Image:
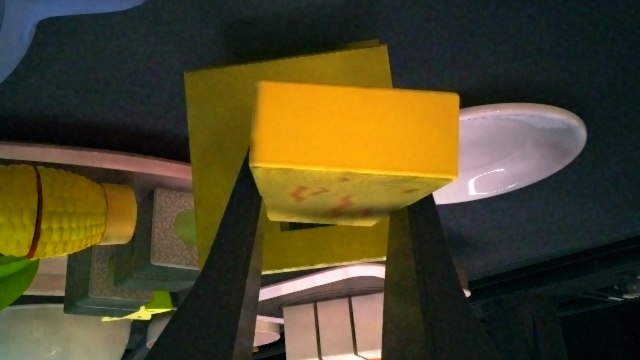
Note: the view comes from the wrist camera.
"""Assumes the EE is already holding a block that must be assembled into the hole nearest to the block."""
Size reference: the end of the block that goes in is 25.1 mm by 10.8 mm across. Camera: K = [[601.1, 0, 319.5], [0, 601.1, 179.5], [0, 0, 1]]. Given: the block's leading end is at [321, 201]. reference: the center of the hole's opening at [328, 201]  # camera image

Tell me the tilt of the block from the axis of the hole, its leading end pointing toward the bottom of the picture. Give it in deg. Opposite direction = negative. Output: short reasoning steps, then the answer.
Leading end at [321, 201]
50 mm back along its center line: [338, 165]
If it were straight, that would be at [299, 161]
The difference has a component of 4.0 px toward the bottom of the picture
At about 6.06 px/mm, that's 4.0 / 6.06 = 0.7 mm
Its rear end leans asin(0.7 / 50) = 1° that way, so its leading end points toward the top of the picture
=> -1
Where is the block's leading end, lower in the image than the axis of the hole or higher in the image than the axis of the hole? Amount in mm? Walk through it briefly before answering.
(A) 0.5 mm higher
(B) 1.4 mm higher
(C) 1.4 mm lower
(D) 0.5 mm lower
Leading end at [321, 201], hole at [328, 201]
Gap along the axis ≈ 11.7 mm
Pushed straight in, it lands at [324, 207]
Its miss has a component of 5.4 px toward the bottom of the picture
Scale that way ≈ 3.77 px/mm
Offset = 5.4 / 3.77 = 1.4 mm
=> C
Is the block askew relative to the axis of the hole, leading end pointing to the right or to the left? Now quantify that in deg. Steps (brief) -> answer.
Leading end at [321, 201]
50 mm back along its center line: [338, 165]
If it were straight, that would be at [299, 161]
The difference has a component of 39.2 px to the right
At about 6.15 px/mm, that's 39.2 / 6.15 = 6.4 mm
Its rear end leans asin(6.4 / 50) = 7° that way, so its leading end points to the left
=> left, 7°
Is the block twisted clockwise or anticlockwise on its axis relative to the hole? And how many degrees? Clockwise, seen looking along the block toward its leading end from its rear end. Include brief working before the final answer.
Across its leading end, its midline runs from [269, 198] to [372, 204]
Matched to the hole, that would run from [270, 207] to [372, 196]
So it's rolled about 10° clockwise
=> clockwise, 10°
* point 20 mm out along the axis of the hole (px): [323, 190]
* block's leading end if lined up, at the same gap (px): [325, 195]
